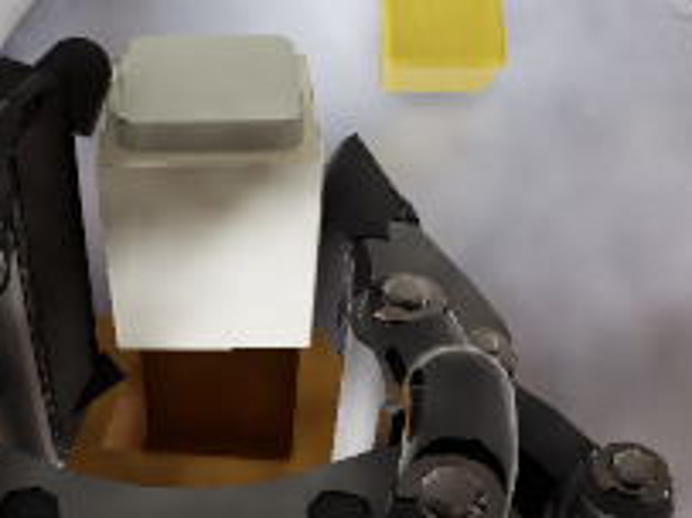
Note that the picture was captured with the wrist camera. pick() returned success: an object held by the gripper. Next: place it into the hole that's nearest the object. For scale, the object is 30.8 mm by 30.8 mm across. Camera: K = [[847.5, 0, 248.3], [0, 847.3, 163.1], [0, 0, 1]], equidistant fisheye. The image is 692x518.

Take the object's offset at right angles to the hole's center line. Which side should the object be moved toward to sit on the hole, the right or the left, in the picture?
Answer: left
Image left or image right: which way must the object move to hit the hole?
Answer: Image left
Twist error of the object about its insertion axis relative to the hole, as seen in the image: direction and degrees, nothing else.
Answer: counterclockwise 7°
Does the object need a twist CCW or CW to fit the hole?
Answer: It needs a 7° twist CW.
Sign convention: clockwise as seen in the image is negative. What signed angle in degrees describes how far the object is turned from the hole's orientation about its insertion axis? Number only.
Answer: 7
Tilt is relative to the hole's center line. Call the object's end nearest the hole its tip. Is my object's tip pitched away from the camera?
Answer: Yes.
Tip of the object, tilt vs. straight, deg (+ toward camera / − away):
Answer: -12°
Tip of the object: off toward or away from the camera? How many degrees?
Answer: Away, 12°
